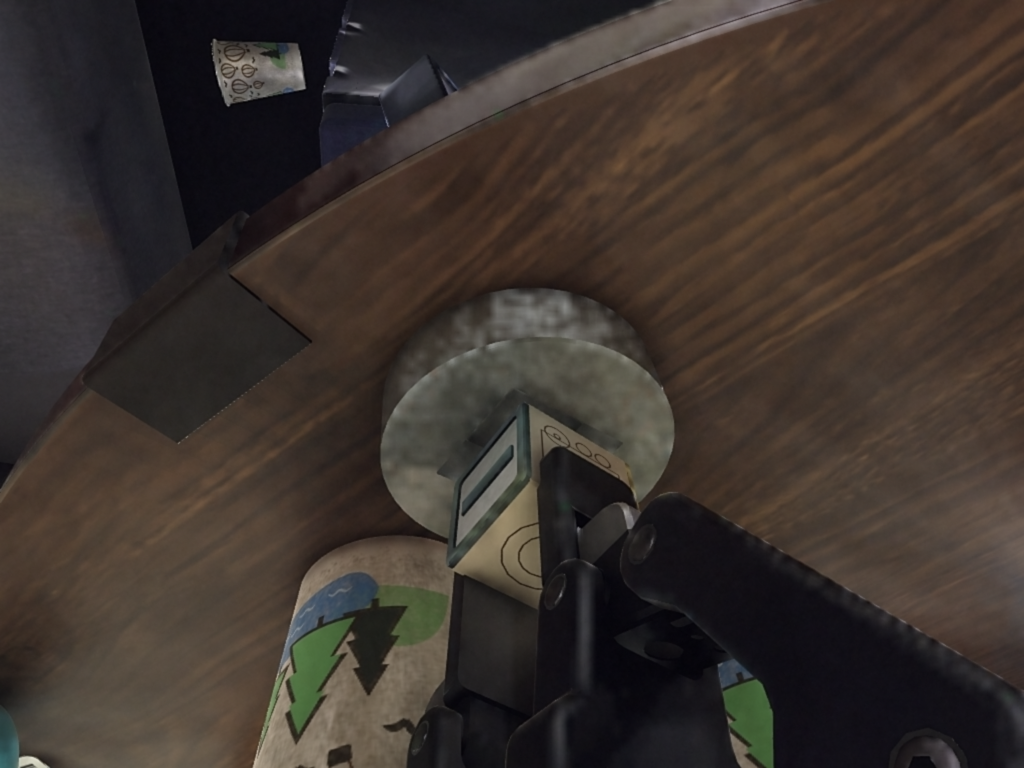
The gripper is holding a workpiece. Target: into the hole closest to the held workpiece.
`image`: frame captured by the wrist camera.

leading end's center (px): (540, 473)
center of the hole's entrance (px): (529, 458)
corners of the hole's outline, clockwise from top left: (512, 387), (624, 442), (544, 518), (435, 473)
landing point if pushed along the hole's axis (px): (537, 456)
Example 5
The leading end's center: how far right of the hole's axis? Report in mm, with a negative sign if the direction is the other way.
+2.0
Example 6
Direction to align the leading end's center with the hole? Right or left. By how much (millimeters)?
left, 2.0 mm
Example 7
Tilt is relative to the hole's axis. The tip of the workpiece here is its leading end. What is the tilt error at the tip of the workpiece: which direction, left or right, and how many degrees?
Right, 4°
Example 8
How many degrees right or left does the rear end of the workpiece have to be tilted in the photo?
4° right.
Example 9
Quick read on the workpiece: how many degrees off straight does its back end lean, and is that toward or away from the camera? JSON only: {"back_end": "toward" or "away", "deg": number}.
{"back_end": "toward", "deg": 11}
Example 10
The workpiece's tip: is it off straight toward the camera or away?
Away, by 11°.
